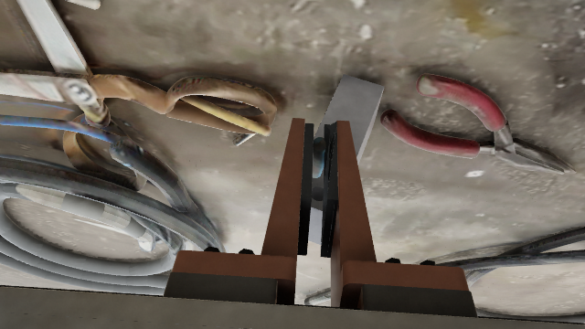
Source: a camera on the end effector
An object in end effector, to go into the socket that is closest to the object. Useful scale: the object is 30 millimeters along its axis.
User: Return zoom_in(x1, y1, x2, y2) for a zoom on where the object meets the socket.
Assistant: zoom_in(230, 100, 350, 220)
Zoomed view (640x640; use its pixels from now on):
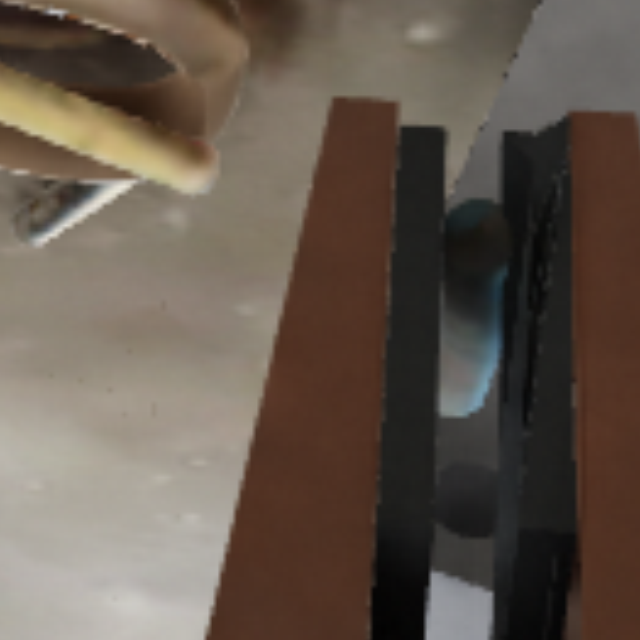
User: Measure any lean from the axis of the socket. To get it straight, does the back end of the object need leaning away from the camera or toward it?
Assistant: Away from the camera
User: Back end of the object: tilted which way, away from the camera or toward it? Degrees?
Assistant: Toward the camera, 11.5°
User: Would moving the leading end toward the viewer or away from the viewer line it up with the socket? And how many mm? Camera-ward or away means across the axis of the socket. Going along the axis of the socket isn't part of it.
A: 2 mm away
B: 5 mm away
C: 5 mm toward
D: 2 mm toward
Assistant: C
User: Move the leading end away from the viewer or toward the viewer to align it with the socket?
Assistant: toward
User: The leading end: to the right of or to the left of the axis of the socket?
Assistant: left
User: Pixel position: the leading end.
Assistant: [453, 393]
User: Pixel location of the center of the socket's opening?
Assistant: [471, 500]
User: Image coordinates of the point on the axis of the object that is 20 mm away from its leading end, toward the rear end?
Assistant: [470, 285]
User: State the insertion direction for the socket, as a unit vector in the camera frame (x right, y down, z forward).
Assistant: [-0.03, 0.55, 0.83]
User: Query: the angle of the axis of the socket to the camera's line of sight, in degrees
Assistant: 30.3
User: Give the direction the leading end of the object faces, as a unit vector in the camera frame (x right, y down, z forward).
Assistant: [-0.01, 0.38, 0.93]
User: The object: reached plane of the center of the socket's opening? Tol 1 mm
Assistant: no
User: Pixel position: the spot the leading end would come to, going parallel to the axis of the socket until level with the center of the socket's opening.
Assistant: [448, 434]
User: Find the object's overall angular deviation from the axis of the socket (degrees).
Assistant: 11.5
